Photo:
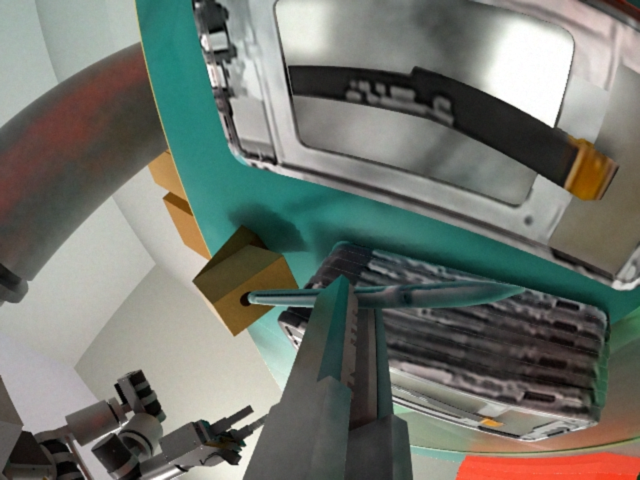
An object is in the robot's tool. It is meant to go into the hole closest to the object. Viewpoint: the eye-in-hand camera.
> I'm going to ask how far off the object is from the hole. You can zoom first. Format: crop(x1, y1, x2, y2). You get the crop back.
crop(200, 250, 300, 350)
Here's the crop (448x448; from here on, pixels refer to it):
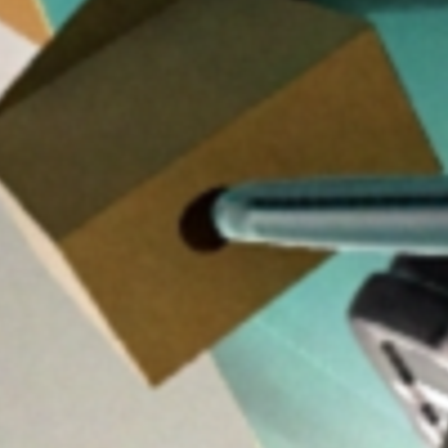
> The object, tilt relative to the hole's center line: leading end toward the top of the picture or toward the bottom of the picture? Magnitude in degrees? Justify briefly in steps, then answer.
Leading end at (232, 208)
30 mm back along its center line: (391, 212)
If it were straight, that would be at (364, 296)
The difference has a component of 71.7 px toward the top of the picture
At about 9.99 px/mm, that's 71.7 / 9.99 = 7.2 mm
Its rear end leans asin(7.2 / 30) = 14° that way, so its leading end points toward the bottom of the picture
So: 14 degrees down
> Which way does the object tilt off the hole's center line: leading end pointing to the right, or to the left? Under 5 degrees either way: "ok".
left
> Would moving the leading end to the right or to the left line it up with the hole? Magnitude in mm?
1.3 mm right
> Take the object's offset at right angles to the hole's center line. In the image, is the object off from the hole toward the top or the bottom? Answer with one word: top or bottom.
top
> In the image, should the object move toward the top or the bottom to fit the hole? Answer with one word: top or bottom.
bottom
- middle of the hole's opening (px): (210, 219)
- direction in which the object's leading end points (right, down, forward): [-0.69, 0.15, 0.71]
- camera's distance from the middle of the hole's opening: 15.3 cm
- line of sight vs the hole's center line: 29 degrees
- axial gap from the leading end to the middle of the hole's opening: 10.2 mm
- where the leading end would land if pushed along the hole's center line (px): (197, 184)
